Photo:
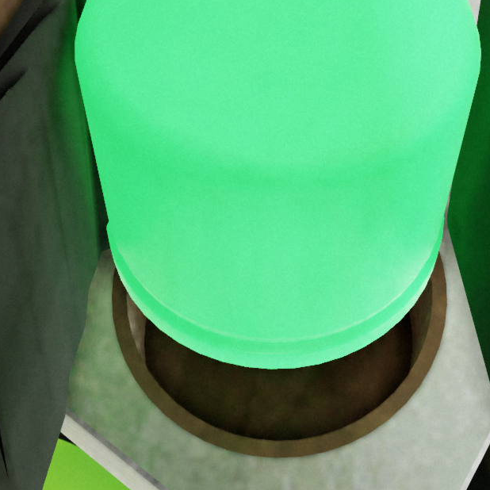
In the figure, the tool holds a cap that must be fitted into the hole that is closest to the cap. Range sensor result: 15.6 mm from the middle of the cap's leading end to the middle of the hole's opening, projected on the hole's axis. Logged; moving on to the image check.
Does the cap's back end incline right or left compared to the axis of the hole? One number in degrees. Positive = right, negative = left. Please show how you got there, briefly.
Leading end at (275, 212)
20 mm back along its center line: (278, 62)
If it were straight, that would be at (277, 82)
The difference has a component of 0.6 px right
At about 13.58 px/mm, that's 0.6 / 13.58 = 0.0 mm
Its back end leans asin(0.0 / 20) = 0° that way
So: 0

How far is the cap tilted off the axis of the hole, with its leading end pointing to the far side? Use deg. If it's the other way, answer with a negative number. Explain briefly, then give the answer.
Leading end at (275, 212)
20 mm back along its center line: (278, 62)
If it were straight, that would be at (277, 82)
The difference has a component of 20.9 px to the far side
At about 10.73 px/mm, that's 20.9 / 10.73 = 1.9 mm
Its back end leans asin(1.9 / 20) = 5° that way, so its leading end points to the near side
So: -5

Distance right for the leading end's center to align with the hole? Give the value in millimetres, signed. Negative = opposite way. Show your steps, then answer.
Leading end at (275, 212), hole at (280, 279)
Gap along the axis ≈ 15.6 mm
Pushed straight in, it lands at (274, 280)
Its miss has a component of 5.4 px left
Scale that way ≈ 9.21 px/mm
Offset = 5.4 / 9.21 = 0.6 mm
So: +0.6

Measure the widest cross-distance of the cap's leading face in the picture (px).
329

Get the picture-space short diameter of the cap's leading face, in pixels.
278

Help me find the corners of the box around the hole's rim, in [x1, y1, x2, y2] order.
[126, 151, 432, 439]

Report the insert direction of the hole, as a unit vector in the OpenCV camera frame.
[-0.02, 0.59, 0.81]

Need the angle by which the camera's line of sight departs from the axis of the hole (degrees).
23

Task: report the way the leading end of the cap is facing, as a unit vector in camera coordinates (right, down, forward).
[-0.02, 0.66, 0.75]

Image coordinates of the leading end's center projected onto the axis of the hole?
(281, 211)
